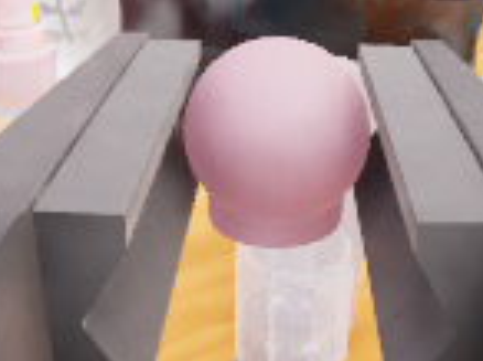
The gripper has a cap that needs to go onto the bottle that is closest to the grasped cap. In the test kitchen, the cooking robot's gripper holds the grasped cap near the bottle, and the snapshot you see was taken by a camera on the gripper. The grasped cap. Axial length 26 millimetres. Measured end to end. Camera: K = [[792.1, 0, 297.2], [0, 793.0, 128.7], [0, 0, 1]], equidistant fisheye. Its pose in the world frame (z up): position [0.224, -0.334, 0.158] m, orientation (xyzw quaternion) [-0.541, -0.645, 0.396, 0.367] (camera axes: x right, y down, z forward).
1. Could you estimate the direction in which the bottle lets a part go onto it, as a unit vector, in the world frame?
[0.00, 0.00, -1.00]
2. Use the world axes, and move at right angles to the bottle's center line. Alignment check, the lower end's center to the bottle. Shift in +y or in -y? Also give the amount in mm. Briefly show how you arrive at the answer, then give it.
Move right ≈ 3.1 mm, along [-0.14, 0.99, 0.00]
Move away from the camera ≈ 1.7 mm, along [-0.99, -0.14, 0.00]
y: 3.1 × 0.99 + 1.7 × -0.14 = 2.8 mm
=> 2.8 mm +y
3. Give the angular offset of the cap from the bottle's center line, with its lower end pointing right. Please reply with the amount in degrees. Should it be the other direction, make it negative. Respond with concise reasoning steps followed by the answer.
Lower end at [275, 214]
20 mm back along its center line: [278, 82]
If it were straight, that would be at [279, 83]
The difference has a component of 1.6 px left
At about 7.54 px/mm, that's 1.6 / 7.54 = 0.2 mm
Its upper end leans asin(0.2 / 20) = 1° that way, so its lower end points right
=> 1
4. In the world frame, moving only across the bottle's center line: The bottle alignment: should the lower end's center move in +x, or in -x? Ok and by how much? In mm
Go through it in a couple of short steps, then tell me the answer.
Move right ≈ 3.1 mm, along [-0.14, 0.99, 0.00]
Move away from the camera ≈ 1.7 mm, along [-0.99, -0.14, 0.00]
x: 3.1 × -0.14 + 1.7 × -0.99 = -2.1 mm
=> 2.1 mm -x
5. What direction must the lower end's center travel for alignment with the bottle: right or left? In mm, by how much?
3.1 mm right
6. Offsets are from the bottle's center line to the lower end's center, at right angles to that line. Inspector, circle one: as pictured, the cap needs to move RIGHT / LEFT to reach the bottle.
Right
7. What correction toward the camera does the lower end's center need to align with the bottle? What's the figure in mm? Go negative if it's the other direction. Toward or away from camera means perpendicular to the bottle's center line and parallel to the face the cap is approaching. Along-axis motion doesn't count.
-1.7
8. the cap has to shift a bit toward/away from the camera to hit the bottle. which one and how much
away, 1.7 mm
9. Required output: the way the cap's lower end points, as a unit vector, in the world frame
[0.02, 0.01, -1.00]
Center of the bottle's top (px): [295, 244]
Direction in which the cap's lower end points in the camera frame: [-0.03, 0.92, 0.40]
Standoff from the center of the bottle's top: 6.2 mm
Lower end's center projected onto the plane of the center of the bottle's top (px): [273, 249]
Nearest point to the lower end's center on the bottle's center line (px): [296, 209]
